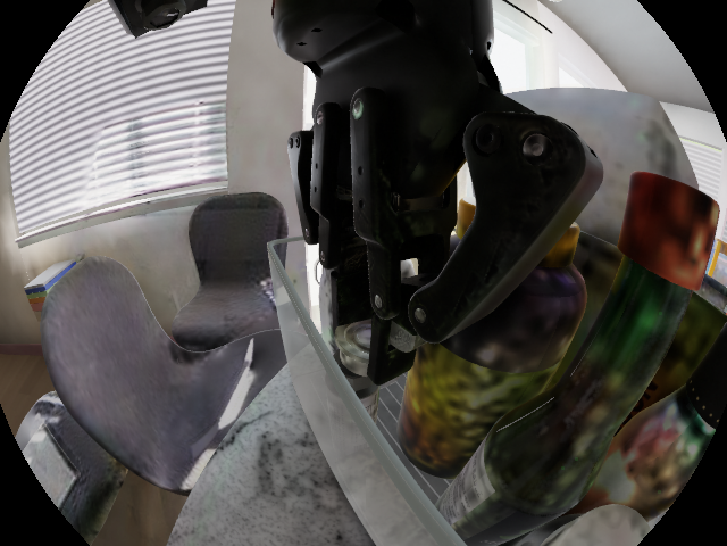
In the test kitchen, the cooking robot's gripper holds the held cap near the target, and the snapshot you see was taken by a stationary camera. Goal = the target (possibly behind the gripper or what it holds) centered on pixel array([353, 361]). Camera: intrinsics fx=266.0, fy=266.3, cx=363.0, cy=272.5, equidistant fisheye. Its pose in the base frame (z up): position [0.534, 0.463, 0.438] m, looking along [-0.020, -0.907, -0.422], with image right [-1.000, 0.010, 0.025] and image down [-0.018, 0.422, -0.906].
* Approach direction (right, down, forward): [-0.02, 0.91, 0.42]
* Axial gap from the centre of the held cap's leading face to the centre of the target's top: 2.1 mm
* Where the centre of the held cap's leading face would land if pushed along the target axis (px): [369, 360]
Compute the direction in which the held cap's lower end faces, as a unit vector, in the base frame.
[0.12, 0.05, -0.99]
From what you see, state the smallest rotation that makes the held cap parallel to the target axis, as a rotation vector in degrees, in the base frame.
[-3, 7, 0]
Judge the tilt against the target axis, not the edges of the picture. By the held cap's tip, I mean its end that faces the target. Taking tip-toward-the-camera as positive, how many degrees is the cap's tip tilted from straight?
3 degrees
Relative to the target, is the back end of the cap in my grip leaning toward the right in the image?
Yes
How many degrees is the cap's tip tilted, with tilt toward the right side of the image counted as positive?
-7°
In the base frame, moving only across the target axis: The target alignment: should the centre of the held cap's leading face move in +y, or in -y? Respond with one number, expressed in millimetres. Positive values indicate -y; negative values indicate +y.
-0.6
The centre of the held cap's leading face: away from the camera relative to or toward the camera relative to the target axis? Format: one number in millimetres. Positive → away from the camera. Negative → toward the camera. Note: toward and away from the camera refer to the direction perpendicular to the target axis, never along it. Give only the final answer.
+0.8
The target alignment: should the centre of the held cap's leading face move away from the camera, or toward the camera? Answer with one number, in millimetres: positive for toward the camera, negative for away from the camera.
+0.8
